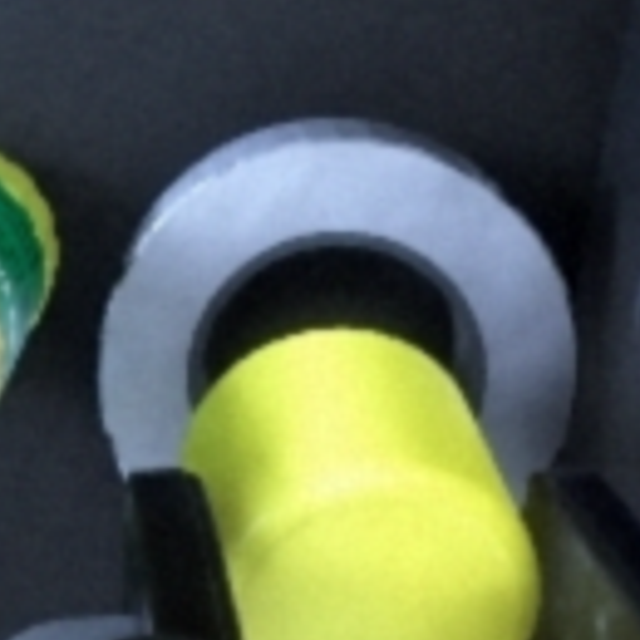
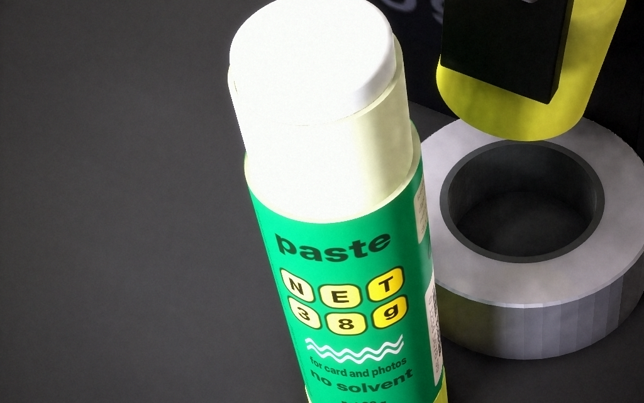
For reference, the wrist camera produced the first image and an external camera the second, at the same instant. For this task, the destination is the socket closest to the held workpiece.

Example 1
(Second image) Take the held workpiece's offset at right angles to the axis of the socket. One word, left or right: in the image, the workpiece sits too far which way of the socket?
left

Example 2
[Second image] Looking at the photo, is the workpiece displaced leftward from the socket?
Yes

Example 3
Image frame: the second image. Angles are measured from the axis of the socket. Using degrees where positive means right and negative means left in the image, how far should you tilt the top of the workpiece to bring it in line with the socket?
-13°

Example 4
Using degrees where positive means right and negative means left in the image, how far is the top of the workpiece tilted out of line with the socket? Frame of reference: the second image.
13°

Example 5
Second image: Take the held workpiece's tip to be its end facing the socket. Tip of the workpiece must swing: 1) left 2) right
2

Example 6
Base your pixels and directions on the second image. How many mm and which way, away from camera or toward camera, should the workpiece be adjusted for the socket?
2 mm away from the camera.

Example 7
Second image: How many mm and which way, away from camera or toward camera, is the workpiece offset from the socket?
2 mm toward the camera.
